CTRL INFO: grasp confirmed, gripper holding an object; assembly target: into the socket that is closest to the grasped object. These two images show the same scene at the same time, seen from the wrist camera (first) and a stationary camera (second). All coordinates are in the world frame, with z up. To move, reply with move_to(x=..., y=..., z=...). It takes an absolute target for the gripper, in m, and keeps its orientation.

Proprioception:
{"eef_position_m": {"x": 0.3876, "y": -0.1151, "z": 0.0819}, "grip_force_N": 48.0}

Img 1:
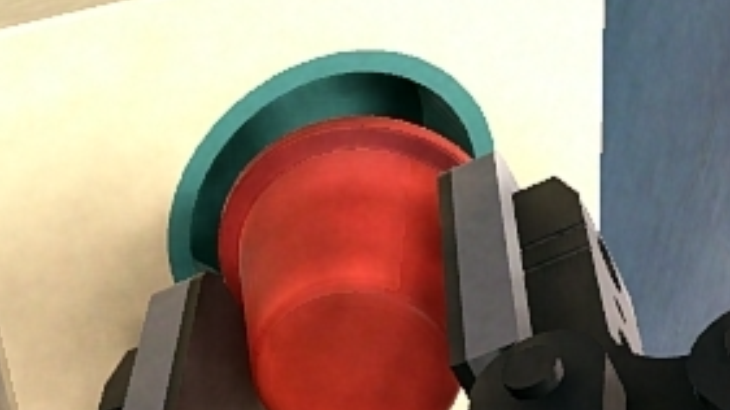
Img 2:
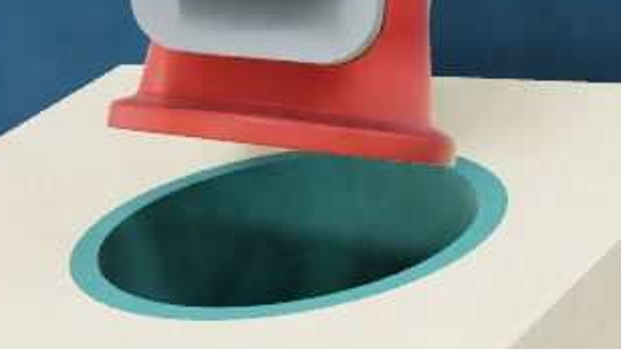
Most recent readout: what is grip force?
48.0 N
